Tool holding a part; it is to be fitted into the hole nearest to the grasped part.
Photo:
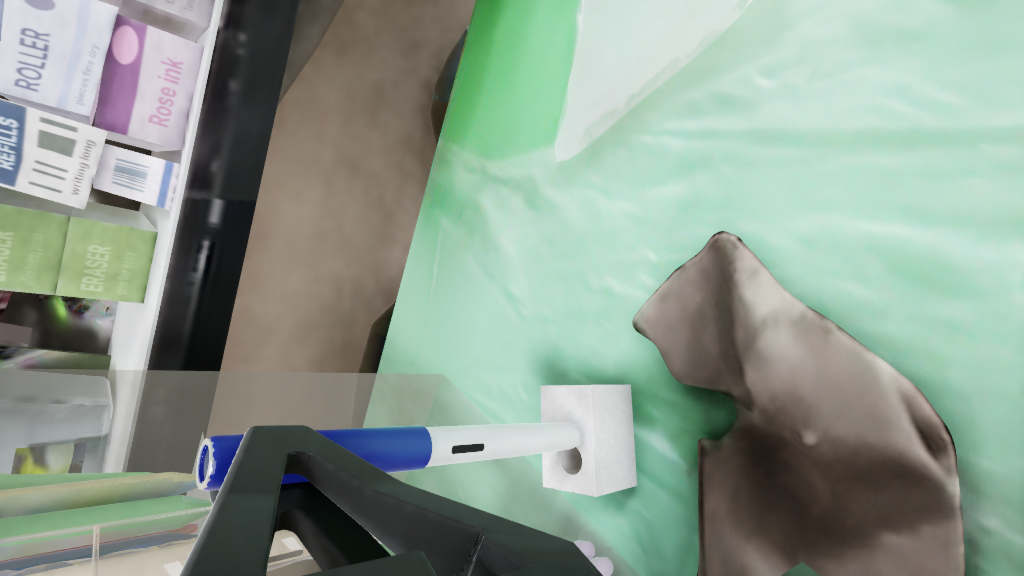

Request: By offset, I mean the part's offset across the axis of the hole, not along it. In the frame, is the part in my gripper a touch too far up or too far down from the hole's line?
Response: up
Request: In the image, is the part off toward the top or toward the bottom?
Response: Top
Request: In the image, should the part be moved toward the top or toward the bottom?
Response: Bottom
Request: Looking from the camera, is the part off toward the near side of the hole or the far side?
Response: Near side
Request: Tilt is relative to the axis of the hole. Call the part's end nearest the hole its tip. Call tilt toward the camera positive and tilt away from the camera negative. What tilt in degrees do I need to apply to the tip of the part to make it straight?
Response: +2°
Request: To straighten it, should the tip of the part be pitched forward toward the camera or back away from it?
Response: The tip should be pitched forward toward the camera.
